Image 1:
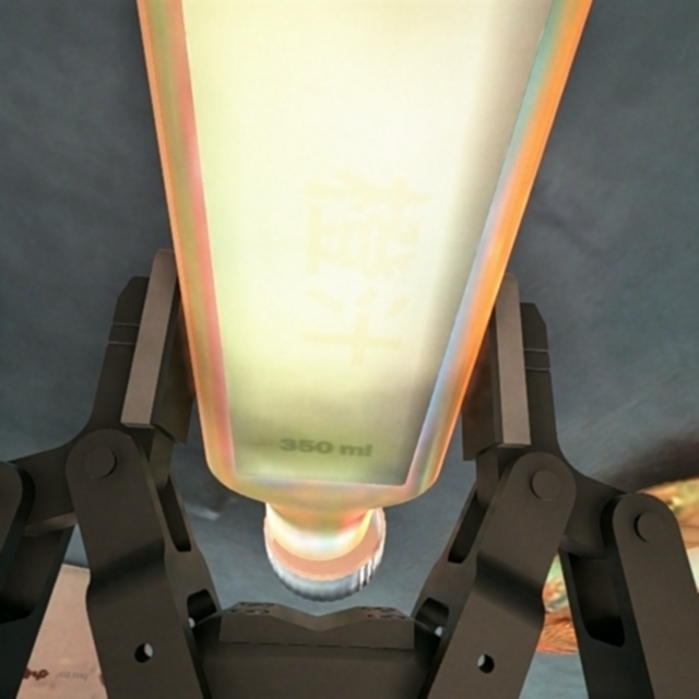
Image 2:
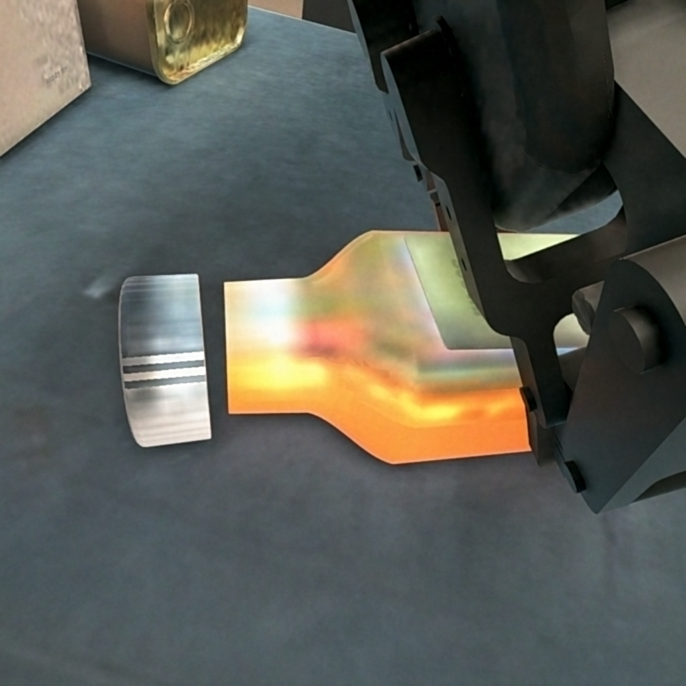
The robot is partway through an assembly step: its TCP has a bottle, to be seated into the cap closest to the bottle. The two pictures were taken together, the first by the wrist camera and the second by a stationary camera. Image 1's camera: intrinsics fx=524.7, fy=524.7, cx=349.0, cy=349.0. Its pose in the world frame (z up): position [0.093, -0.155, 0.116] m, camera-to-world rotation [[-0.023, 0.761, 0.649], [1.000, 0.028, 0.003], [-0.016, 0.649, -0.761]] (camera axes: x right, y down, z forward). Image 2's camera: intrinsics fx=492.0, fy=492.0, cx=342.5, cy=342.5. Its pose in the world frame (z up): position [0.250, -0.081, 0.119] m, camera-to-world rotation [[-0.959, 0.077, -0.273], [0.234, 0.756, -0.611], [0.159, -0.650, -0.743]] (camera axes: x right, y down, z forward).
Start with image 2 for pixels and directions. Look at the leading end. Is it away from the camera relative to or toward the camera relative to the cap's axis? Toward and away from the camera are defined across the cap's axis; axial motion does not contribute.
Away
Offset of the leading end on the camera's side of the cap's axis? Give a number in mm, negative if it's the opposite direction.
-1
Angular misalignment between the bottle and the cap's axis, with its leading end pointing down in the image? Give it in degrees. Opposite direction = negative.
-2.6
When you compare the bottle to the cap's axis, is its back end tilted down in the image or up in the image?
Down
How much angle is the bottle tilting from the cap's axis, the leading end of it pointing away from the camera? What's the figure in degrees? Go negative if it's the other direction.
+2.4
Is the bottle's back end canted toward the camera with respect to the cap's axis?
Yes
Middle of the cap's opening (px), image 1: (324, 521)
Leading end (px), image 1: (319, 512)
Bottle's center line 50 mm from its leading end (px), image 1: (327, 407)
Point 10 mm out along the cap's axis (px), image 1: (324, 504)
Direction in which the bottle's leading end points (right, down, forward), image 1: [-0.08, 0.75, 0.65]
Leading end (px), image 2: (226, 348)
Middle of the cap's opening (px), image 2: (204, 356)
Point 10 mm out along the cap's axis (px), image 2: (245, 352)
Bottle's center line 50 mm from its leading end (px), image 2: (411, 341)
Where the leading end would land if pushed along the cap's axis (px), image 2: (203, 349)
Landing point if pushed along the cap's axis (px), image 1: (319, 521)
